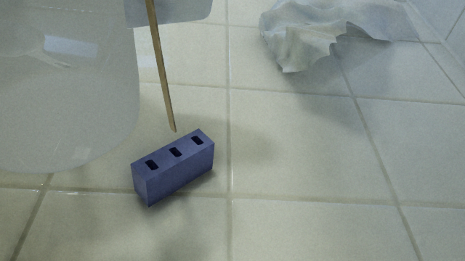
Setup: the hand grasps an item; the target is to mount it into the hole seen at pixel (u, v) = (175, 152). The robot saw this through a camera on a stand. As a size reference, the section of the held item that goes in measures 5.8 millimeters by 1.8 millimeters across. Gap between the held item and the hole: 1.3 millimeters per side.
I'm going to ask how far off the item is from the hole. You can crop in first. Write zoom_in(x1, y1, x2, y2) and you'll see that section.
zoom_in(130, 80, 230, 180)
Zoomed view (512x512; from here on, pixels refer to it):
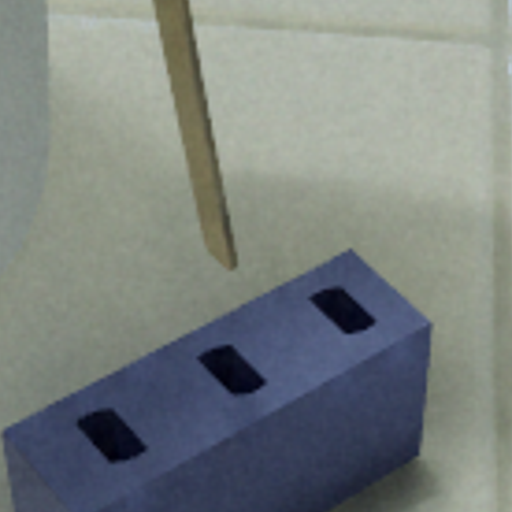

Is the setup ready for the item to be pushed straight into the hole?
No. Tilt the item's top 5 deg right and 4 deg to the far side, pivoting on its leading end. Move the item 6 mm to the near side. Then push it straight in.

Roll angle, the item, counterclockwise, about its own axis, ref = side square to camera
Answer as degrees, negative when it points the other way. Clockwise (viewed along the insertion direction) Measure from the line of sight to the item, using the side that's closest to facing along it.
+30

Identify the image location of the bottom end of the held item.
(222, 258)

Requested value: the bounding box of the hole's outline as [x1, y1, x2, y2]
[197, 345, 266, 395]

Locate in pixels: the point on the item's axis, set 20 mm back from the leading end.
(202, 134)

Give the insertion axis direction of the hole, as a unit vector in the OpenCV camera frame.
[-0.10, 0.71, 0.70]

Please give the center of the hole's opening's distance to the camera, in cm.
21.0 cm

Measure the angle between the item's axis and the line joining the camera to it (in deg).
42

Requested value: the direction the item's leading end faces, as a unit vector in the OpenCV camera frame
[-0.03, 0.66, 0.75]

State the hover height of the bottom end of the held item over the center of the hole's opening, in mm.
12

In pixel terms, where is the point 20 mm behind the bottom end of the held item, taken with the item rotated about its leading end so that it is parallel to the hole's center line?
(219, 125)

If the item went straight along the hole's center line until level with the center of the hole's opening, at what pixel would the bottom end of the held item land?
(223, 331)
